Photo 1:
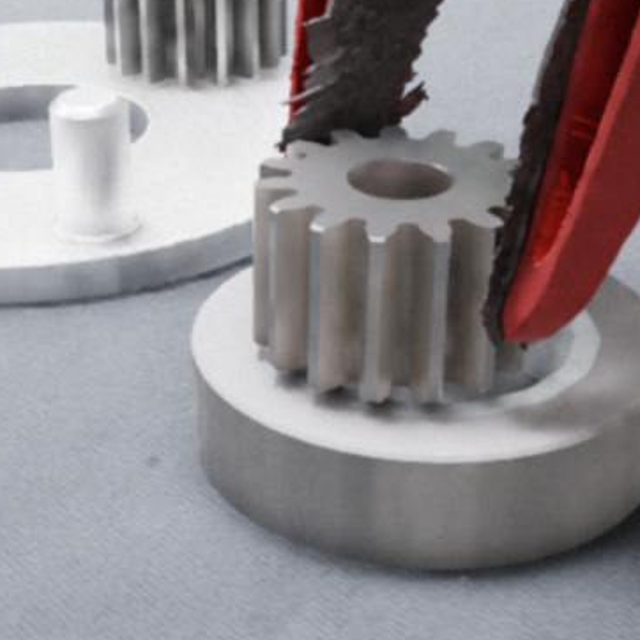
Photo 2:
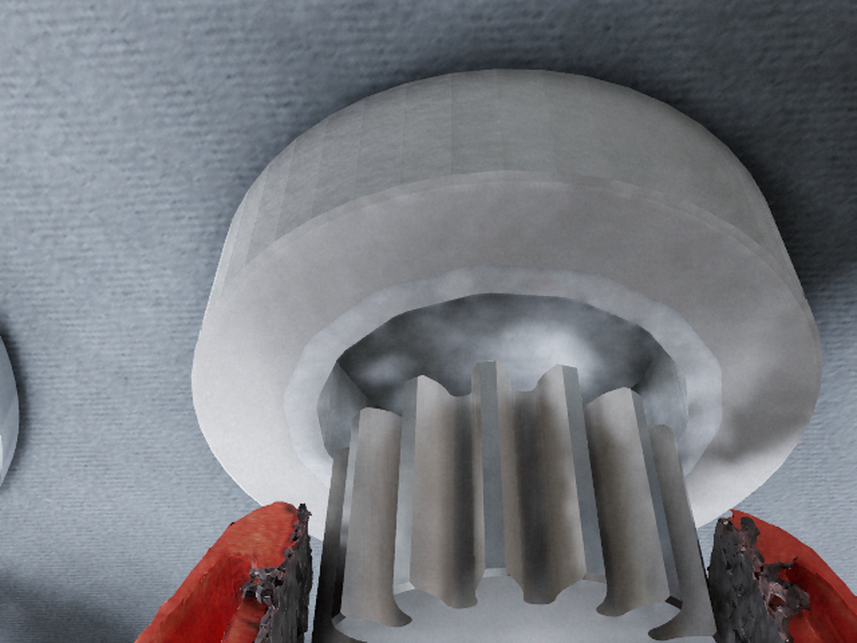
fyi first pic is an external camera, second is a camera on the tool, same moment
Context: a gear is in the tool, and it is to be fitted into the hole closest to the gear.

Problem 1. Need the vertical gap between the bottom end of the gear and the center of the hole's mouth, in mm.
1.8 mm
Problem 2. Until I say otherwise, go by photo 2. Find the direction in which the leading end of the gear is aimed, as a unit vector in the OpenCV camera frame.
[0.02, -0.70, 0.72]
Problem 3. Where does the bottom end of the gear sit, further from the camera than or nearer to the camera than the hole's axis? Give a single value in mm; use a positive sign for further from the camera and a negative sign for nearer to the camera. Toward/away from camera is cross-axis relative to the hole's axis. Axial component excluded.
7.5
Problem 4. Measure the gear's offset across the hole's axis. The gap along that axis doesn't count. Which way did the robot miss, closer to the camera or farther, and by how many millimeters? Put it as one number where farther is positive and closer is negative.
+7.5 mm
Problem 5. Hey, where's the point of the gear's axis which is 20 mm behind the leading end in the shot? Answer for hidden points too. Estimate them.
[511, 627]
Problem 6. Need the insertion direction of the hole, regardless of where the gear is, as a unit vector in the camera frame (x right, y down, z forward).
[0.02, -0.71, 0.70]
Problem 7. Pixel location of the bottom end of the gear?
[504, 474]
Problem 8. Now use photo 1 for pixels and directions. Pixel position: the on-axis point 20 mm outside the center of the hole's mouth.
[434, 211]
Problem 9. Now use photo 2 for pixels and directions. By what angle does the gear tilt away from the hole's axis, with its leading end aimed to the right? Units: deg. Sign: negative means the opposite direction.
0.1
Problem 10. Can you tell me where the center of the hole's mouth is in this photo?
[501, 426]
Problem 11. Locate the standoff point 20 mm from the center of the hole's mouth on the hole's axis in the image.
[509, 579]
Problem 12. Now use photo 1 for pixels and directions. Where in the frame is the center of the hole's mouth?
[428, 330]
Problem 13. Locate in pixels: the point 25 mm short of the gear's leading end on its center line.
[400, 182]
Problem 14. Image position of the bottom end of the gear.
[393, 335]
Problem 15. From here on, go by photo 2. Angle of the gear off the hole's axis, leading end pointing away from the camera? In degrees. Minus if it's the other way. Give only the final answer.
1.1
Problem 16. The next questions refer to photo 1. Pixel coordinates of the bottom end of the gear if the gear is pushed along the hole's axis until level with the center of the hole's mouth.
[392, 345]
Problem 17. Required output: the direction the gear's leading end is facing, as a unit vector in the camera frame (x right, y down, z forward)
[0.01, 0.86, 0.51]
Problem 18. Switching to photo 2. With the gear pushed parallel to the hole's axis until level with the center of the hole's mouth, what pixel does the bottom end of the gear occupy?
[503, 462]
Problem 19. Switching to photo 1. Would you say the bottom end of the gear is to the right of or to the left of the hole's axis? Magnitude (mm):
Left, 5.4 mm
